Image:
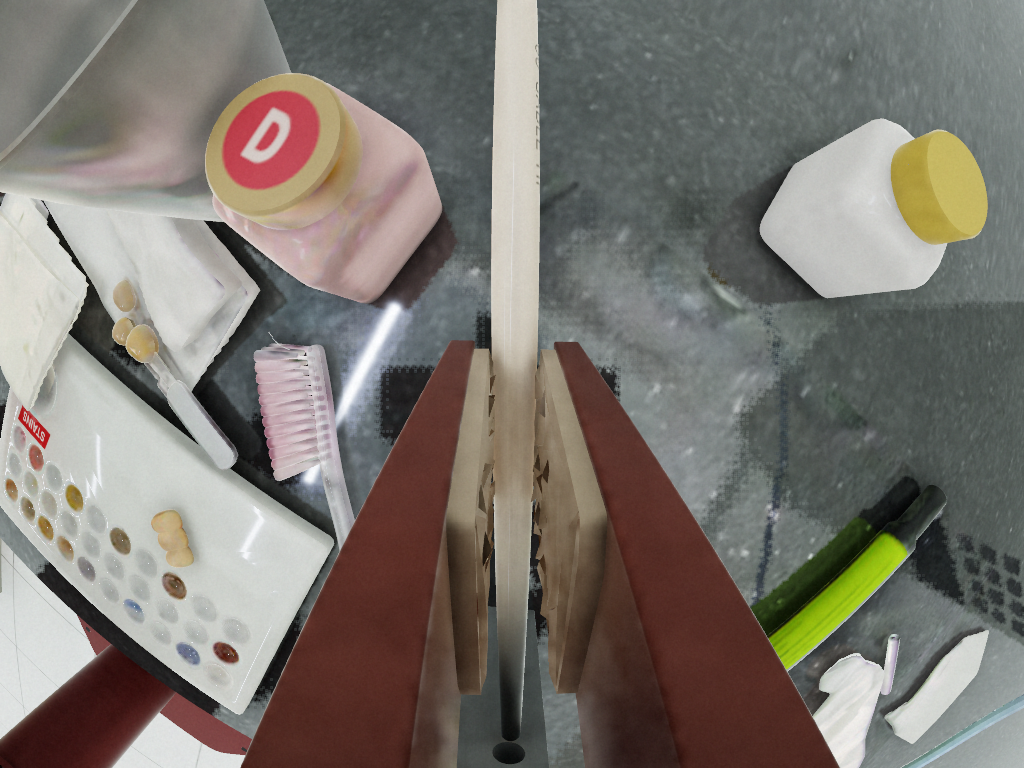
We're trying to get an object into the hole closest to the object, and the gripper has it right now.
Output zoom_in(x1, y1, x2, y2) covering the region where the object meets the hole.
zoom_in(400, 588, 580, 768)
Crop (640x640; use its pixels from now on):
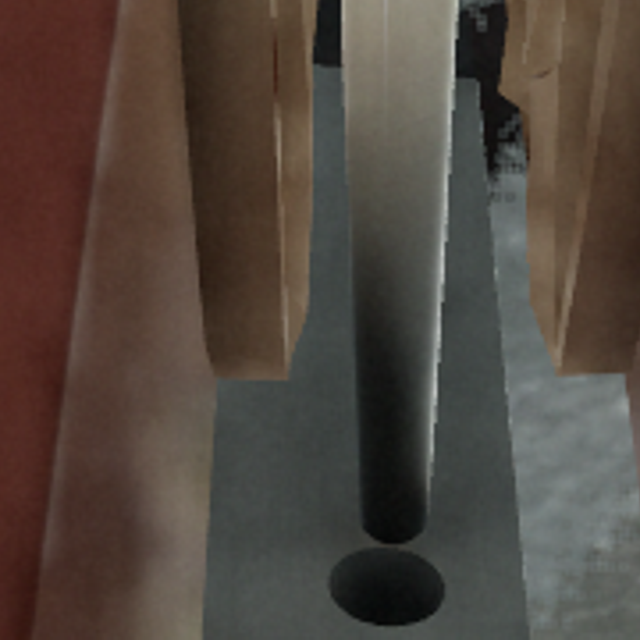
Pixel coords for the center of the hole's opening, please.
(386, 586)
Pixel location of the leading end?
(393, 531)
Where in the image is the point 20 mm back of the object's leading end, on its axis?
(395, 324)
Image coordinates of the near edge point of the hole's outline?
(380, 626)
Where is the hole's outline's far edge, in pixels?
(393, 548)
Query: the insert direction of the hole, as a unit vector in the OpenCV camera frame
[-0.10, 0.99, 0.08]
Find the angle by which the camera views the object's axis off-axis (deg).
36
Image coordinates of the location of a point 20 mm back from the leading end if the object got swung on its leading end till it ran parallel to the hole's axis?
(430, 290)
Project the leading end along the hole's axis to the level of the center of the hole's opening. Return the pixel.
(393, 534)
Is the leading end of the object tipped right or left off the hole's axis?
right
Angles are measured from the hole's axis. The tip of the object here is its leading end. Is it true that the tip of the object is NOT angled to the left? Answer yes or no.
yes
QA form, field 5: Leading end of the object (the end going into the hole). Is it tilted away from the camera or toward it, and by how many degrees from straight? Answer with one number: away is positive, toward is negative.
9°
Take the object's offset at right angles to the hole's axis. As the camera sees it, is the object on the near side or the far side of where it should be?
the far side
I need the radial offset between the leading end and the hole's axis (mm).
5
